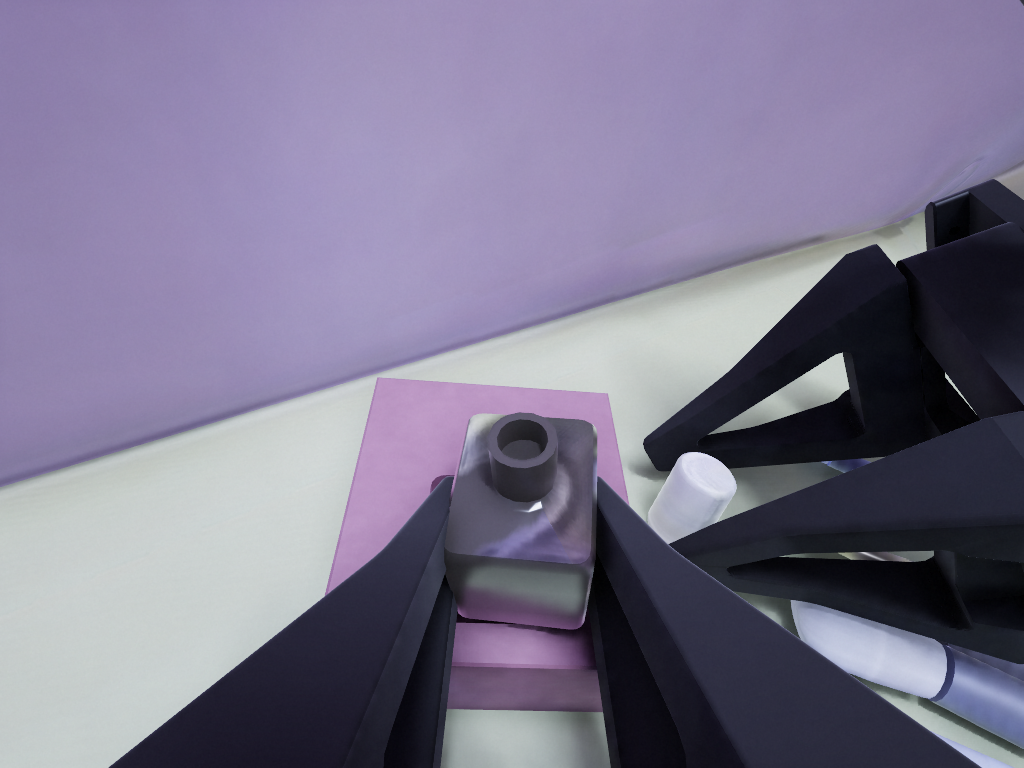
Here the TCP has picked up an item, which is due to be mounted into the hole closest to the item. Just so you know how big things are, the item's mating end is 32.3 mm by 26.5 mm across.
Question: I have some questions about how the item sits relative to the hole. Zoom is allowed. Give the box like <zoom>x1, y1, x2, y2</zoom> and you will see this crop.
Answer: <zoom>380, 378, 770, 768</zoom>
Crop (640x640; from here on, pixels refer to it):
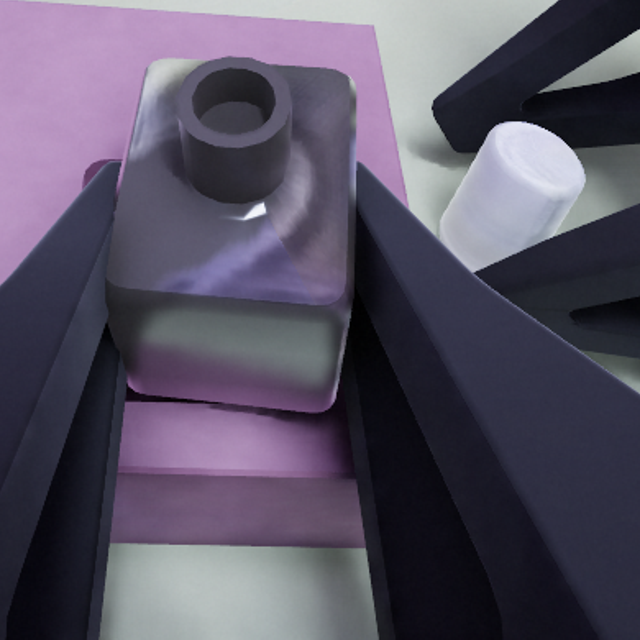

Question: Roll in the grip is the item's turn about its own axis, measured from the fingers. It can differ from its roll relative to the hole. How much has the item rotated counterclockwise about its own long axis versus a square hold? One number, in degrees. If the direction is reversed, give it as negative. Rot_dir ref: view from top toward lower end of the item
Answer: -7

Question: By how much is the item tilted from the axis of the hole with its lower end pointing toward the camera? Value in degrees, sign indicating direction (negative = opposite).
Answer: -4

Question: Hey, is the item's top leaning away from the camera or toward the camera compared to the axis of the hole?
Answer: toward

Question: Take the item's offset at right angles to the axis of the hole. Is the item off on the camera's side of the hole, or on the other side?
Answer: the camera's side

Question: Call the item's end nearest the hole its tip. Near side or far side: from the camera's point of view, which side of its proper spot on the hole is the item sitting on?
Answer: Near side

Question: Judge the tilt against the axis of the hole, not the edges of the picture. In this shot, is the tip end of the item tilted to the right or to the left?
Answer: It's tilted to the right.

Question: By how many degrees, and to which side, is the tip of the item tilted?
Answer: 6° to the right

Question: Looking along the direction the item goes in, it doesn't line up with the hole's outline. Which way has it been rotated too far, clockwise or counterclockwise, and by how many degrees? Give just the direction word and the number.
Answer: clockwise 7

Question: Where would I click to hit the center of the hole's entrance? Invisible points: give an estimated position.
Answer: (184, 270)

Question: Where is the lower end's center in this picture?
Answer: (240, 286)

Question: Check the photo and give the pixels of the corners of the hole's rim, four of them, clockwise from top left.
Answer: (85, 157), (284, 168), (303, 407), (57, 399)

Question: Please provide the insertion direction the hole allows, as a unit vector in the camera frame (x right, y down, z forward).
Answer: [-0.11, 0.71, 0.69]

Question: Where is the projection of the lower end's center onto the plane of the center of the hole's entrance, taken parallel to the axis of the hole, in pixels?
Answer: (237, 297)

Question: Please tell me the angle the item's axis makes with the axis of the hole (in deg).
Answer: 7 degrees
